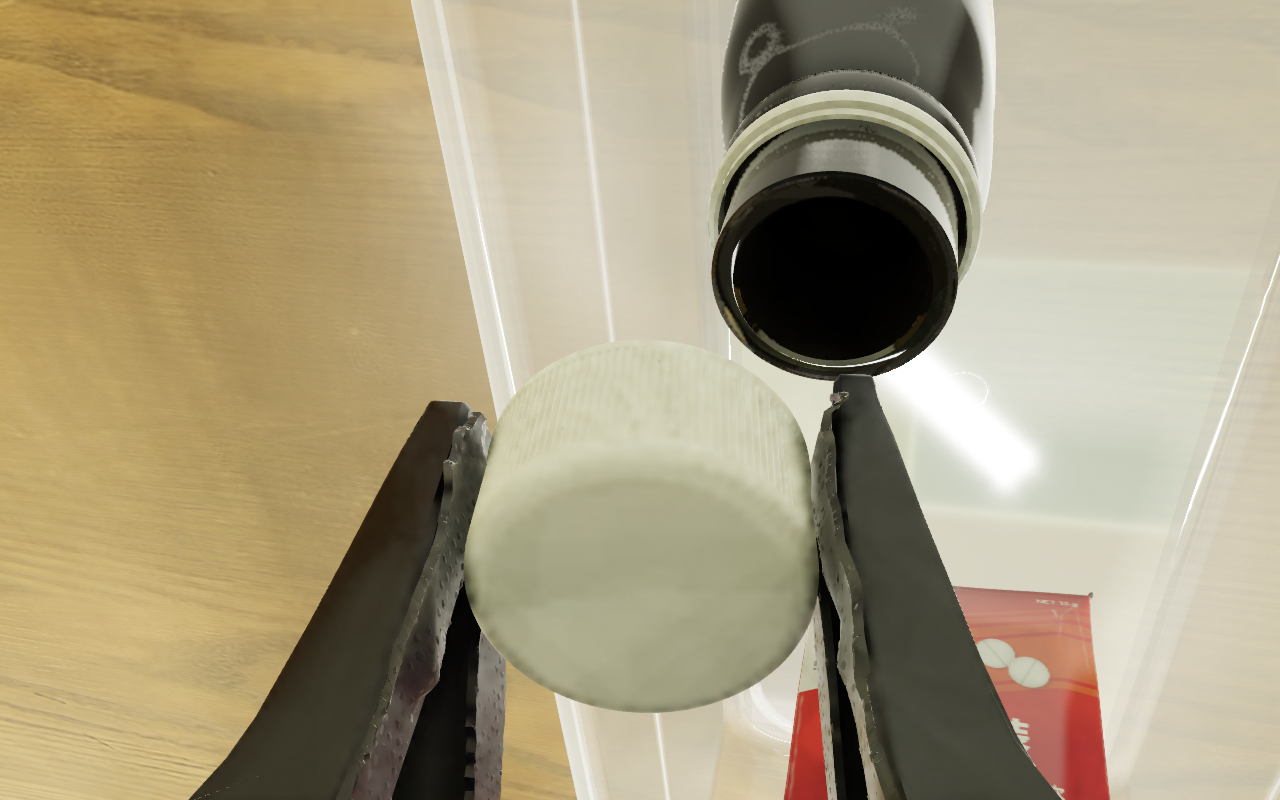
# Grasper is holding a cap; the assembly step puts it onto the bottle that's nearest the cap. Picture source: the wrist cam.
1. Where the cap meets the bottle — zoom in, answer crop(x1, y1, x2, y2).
crop(310, 0, 1050, 740)
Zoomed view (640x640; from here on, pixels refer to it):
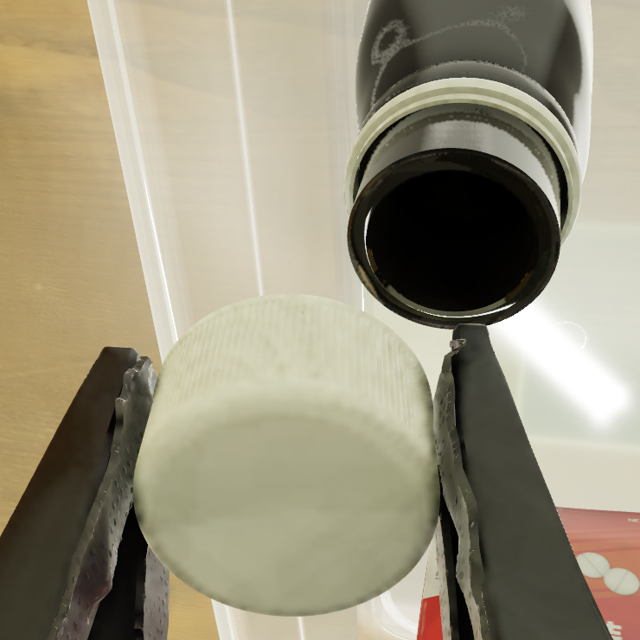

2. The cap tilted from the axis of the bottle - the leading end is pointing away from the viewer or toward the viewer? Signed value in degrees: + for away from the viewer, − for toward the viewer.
8

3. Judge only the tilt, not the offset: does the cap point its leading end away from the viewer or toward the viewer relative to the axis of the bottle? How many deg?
Away, 8°
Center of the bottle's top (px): (450, 247)
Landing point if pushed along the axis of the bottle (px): (330, 300)

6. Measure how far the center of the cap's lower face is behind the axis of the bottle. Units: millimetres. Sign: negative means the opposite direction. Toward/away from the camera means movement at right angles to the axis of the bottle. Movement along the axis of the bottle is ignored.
11.5

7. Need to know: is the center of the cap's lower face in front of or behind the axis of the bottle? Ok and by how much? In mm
Behind, 11.5 mm
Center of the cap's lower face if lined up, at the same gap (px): (430, 362)
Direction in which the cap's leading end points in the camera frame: [0.05, -0.54, 0.84]
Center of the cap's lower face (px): (292, 413)

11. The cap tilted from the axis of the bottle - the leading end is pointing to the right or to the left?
Left

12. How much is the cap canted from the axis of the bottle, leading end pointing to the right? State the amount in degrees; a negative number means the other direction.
-9
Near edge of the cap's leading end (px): (314, 294)
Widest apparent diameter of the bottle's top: 216 px
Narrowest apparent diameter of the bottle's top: 181 px
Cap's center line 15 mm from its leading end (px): (285, 510)
